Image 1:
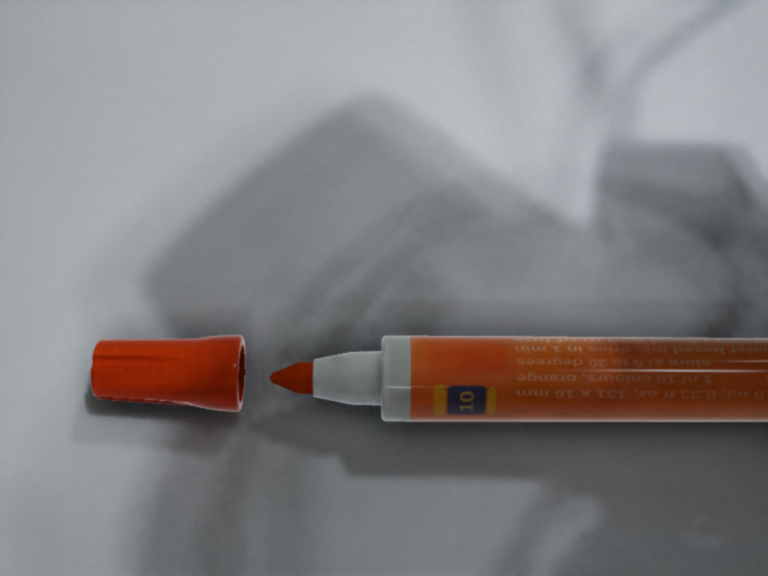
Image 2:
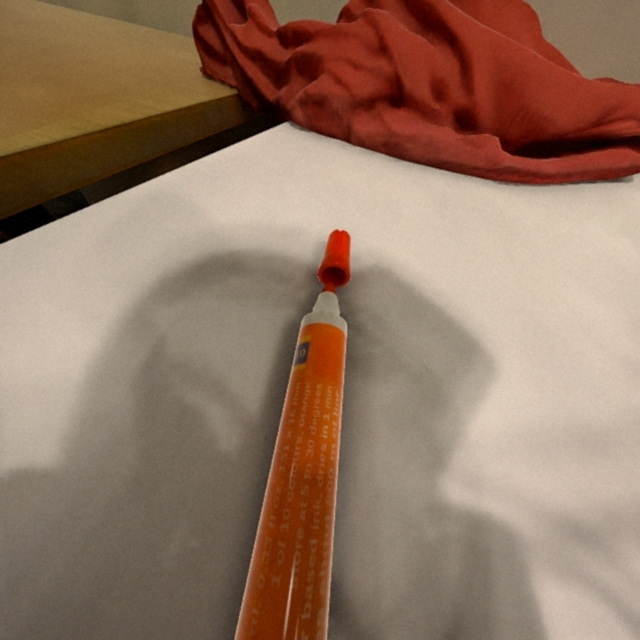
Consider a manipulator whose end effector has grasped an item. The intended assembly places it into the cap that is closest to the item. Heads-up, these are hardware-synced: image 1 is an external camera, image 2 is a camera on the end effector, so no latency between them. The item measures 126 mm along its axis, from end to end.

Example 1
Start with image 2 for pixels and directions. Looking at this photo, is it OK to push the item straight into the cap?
Yes. It's lined up and straight, so slide it straight in.
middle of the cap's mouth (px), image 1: (241, 373)
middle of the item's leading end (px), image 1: (269, 377)
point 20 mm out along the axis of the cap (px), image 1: (344, 376)
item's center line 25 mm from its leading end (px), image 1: (399, 378)
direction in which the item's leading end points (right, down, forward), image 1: [-1.00, 0.00, 0.00]
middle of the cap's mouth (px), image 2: (333, 276)
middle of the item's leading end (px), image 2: (330, 282)
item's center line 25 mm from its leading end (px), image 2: (323, 332)
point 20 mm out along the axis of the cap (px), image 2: (328, 312)
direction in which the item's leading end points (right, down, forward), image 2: [0.12, -0.80, 0.59]
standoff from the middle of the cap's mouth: 5.5 mm
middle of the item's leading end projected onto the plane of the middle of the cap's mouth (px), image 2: (331, 273)
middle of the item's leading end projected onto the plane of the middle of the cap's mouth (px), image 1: (240, 377)

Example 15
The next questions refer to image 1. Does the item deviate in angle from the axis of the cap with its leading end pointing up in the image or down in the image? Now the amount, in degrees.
down, 1.4°

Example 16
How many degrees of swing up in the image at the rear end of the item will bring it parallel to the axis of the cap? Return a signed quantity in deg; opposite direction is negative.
-1.4
